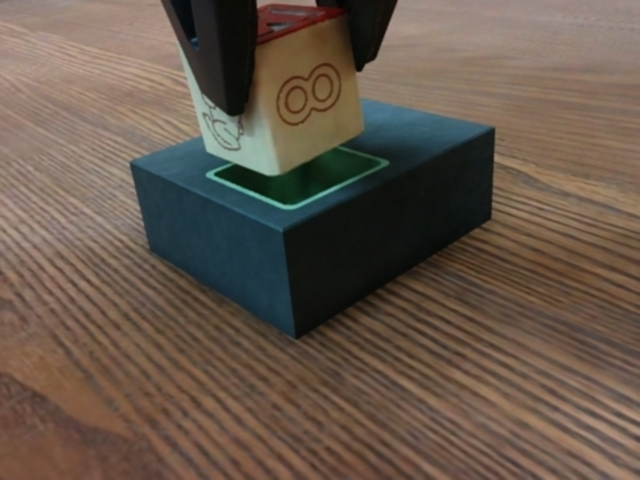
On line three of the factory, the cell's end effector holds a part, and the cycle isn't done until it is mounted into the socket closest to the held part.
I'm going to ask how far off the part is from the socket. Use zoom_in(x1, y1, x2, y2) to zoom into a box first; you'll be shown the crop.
zoom_in(110, 0, 470, 360)
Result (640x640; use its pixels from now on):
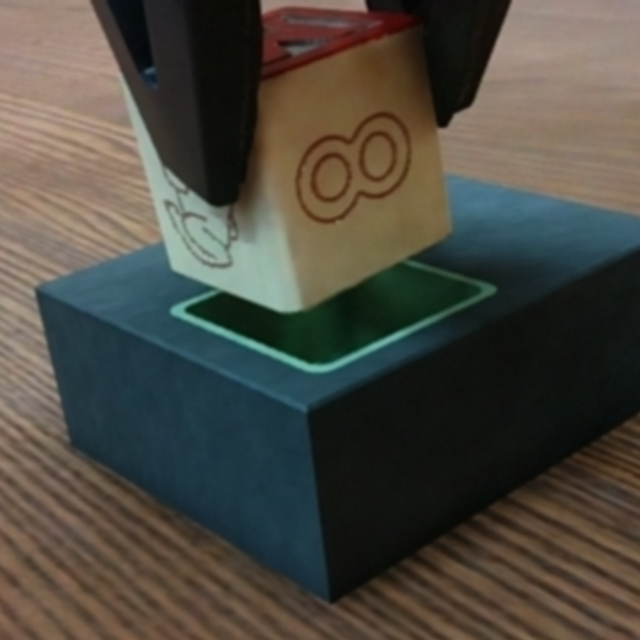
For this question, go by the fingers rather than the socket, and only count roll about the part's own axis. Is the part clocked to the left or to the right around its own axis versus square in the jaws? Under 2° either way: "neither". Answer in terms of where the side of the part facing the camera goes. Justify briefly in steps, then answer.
Across its lower end, its midline runs from (226, 294) to (388, 216)
Square in the fingers, that would run from (216, 289) to (399, 219)
So it's rolled about 11° to the right
Answer: right
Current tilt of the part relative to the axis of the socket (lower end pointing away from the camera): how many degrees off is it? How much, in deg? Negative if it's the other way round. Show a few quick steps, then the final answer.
Lower end at (310, 253)
30 mm back along its center line: (266, 41)
If it were straight, that would be at (285, 36)
The difference has a component of 1.4 px nearer to the camera
At about 1.43 px/mm, that's 1.4 / 1.43 = 1.0 mm
Its rear end leans asin(1.0 / 30) = 2° that way, so its lower end points further from the camera
Answer: 2
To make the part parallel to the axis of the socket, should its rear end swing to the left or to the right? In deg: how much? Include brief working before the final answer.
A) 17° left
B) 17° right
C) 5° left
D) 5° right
Lower end at (310, 253)
30 mm back along its center line: (266, 41)
If it were straight, that would be at (285, 36)
The difference has a component of 19.3 px to the left
At about 7.69 px/mm, that's 19.3 / 7.69 = 2.5 mm
Its rear end leans asin(2.5 / 30) = 5° that way, so its lower end points to the right
Answer: D
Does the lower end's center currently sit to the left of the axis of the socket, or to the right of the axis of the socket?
left
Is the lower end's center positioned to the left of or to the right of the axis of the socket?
left
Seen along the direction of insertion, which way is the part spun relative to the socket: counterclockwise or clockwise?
It's spun clockwise.
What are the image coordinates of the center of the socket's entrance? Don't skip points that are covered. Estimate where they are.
(332, 299)
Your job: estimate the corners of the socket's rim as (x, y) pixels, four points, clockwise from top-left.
(177, 309), (341, 244), (489, 289), (320, 368)
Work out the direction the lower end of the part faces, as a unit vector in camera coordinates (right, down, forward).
[0.16, 0.85, 0.51]
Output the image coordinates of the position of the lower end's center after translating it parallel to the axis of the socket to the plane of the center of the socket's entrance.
(316, 299)
